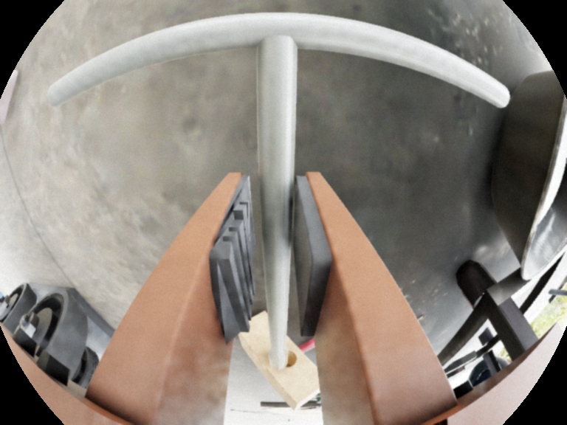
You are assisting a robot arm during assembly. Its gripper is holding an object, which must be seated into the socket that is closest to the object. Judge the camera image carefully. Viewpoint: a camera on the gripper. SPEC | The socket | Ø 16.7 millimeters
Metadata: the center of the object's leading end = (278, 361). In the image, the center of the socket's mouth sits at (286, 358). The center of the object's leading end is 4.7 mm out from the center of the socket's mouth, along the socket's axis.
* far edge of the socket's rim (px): (286, 350)
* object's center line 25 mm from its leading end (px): (278, 351)
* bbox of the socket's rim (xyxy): [276, 350, 296, 367]
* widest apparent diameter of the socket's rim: 20 px
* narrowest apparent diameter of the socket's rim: 17 px
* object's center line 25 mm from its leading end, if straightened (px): (278, 350)
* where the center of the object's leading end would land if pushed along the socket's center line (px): (278, 363)
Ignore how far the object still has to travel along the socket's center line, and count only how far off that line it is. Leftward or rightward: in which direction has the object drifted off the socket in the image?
Leftward
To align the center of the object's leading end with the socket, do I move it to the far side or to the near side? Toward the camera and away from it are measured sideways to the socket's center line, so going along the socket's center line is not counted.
far side
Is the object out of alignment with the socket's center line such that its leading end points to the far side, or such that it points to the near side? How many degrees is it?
2 degrees to the far side
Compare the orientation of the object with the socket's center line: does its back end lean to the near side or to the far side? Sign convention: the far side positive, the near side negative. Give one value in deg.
-2
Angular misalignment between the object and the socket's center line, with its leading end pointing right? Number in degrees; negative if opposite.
0
